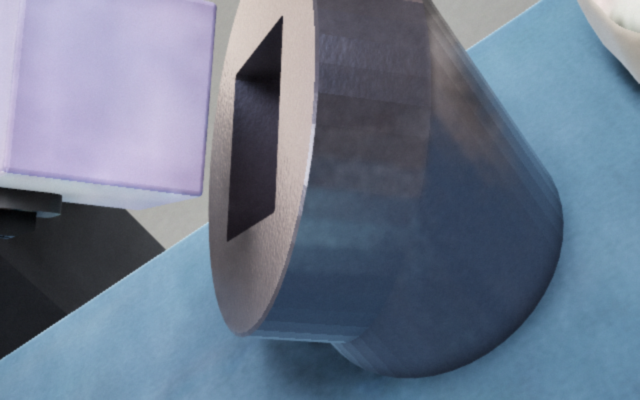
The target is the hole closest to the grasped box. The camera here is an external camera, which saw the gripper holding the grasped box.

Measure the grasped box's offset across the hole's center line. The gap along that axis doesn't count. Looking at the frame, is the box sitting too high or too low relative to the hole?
Too high
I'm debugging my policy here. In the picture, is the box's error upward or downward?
Upward
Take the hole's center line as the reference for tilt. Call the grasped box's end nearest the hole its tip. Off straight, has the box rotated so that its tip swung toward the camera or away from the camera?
Away from the camera
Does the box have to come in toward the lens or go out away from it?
in
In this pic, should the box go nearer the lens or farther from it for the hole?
Nearer
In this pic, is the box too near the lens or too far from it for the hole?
Too far
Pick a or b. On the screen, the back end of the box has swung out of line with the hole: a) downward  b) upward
b
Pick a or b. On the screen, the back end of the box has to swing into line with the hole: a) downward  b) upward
a
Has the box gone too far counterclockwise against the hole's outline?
No
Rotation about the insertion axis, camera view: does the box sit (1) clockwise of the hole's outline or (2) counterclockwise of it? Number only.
1
